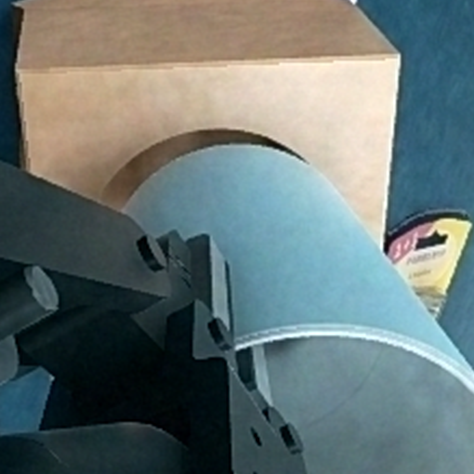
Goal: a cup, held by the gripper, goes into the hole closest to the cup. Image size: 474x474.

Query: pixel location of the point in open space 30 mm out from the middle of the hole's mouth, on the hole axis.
(227, 305)
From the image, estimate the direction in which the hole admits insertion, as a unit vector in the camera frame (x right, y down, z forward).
[-0.13, -0.54, 0.83]
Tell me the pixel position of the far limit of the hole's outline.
(241, 353)
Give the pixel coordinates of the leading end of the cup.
(232, 259)
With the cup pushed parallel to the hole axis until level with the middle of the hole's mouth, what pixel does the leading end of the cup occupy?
(226, 236)
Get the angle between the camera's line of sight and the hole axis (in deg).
28°
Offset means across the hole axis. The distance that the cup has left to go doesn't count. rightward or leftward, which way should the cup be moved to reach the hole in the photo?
leftward
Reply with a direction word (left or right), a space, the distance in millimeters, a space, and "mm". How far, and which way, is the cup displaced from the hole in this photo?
right 4.2 mm
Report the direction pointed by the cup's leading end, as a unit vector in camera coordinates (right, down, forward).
[-0.12, -0.53, 0.84]
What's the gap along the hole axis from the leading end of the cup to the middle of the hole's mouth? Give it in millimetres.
13.5 mm
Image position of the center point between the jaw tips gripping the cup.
(182, 310)
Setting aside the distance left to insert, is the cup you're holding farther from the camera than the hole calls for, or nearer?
Nearer
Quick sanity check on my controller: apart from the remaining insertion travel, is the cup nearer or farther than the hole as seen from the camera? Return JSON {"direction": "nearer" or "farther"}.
{"direction": "nearer"}
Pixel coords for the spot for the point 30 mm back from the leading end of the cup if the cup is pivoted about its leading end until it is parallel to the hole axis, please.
(248, 317)
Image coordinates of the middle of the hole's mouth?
(214, 251)
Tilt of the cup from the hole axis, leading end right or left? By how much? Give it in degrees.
0°
